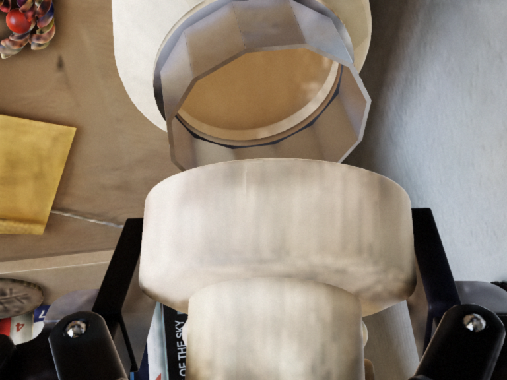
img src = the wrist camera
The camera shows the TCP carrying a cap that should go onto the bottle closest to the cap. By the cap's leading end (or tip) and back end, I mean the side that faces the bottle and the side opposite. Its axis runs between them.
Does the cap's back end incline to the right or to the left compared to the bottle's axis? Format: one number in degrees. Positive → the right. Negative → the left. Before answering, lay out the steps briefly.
Leading end at (276,208)
30 mm back along its center line: (276,320)
If it were straight, that would be at (303,303)
The difference has a component of 31.5 px to the left
At about 4.06 px/mm, that's 31.5 / 4.06 = 7.8 mm
Its back end leans asin(7.8 / 30) = 15° that way, so its leading end points to the right
Final answer: -15
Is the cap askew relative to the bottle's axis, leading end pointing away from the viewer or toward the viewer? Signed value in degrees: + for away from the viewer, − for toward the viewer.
-19
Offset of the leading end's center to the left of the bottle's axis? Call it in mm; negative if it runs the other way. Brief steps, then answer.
Leading end at (276,208), bottle at (269,130)
Gap along the axis ≈ 30.3 mm
Pushed straight on, it lands at (255,132)
Its miss has a component of 13.7 px to the left
Scale that way ≈ 3.27 px/mm
Offset = 13.7 / 3.27 = 4.2 mm
Final answer: 4.2
